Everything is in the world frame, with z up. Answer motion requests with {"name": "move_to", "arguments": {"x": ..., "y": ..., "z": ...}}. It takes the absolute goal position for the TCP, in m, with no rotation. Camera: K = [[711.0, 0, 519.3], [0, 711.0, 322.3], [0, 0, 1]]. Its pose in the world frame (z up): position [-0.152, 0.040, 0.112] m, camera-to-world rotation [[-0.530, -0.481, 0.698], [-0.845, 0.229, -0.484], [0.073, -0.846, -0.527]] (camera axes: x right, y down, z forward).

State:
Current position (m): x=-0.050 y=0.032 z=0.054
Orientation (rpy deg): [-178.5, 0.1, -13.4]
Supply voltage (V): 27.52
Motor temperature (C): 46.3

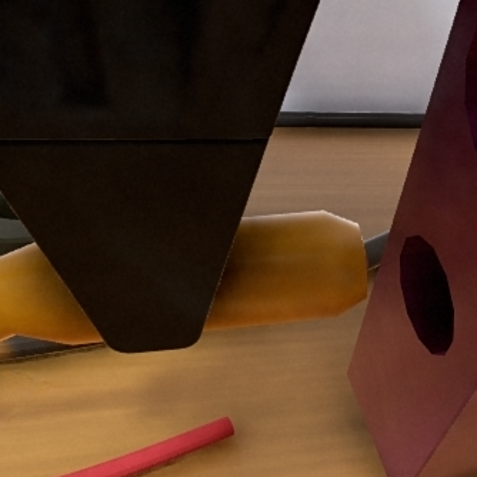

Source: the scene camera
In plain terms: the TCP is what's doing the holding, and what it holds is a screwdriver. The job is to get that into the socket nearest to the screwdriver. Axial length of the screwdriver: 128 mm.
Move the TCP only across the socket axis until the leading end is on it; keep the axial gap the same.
{"name": "move_to", "arguments": {"x": -0.061, "y": 0.032, "z": 0.052}}

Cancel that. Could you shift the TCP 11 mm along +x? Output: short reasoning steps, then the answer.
Now at x=-0.050 y=0.032 z=0.054
Move by x=0.011 y=0.000 z=0.000
x: -0.050 + 0.011 = -0.039
y: 0.032 + 0.000 = 0.032
z: 0.054 + 0.000 = 0.054
Answer: {"name": "move_to", "arguments": {"x": -0.039, "y": 0.032, "z": 0.054}}
